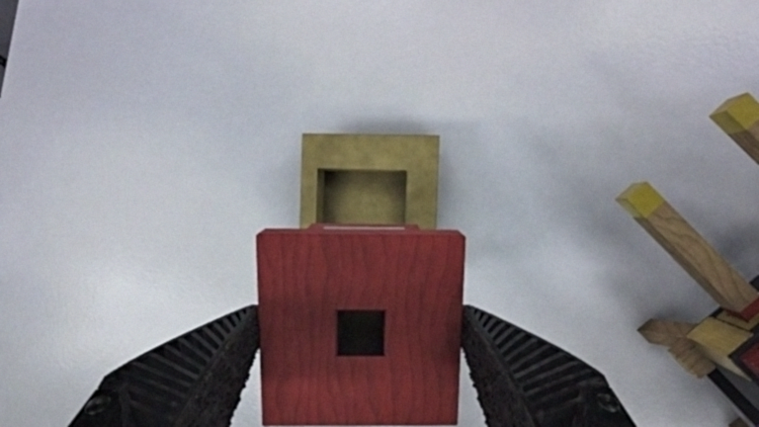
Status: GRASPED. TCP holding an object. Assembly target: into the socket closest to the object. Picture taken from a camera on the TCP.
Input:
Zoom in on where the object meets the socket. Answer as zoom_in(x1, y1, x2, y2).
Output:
zoom_in(240, 120, 520, 400)
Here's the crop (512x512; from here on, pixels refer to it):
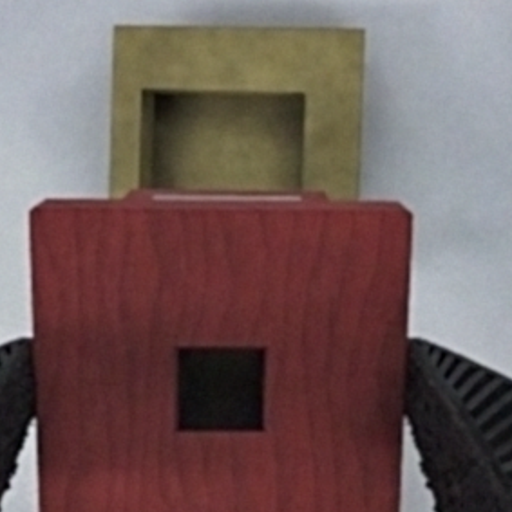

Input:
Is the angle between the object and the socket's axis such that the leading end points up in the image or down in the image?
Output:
Up

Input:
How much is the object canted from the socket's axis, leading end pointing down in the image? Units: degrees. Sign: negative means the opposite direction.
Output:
-7

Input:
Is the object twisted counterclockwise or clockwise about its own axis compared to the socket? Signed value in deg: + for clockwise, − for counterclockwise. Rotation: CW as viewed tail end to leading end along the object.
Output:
-1

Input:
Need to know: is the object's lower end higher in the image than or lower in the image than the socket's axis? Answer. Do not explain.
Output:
Lower

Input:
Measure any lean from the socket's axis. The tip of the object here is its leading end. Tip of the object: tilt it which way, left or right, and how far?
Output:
7° to the right
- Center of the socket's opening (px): (219, 173)
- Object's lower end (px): (227, 284)
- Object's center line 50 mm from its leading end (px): (223, 354)
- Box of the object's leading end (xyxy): [129, 188, 325, 375]
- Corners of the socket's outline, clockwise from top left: (141, 88), (305, 92), (299, 259), (136, 251)
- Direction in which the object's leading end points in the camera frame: [-0.02, -0.14, 0.99]

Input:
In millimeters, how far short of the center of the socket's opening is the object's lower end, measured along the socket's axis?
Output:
Hard to tell when looking along the axis: about 22 to 47 mm. A side view would help.
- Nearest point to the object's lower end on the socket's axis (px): (196, 176)
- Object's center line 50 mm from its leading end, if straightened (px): (192, 326)
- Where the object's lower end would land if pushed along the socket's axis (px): (245, 262)
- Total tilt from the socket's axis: 10 degrees
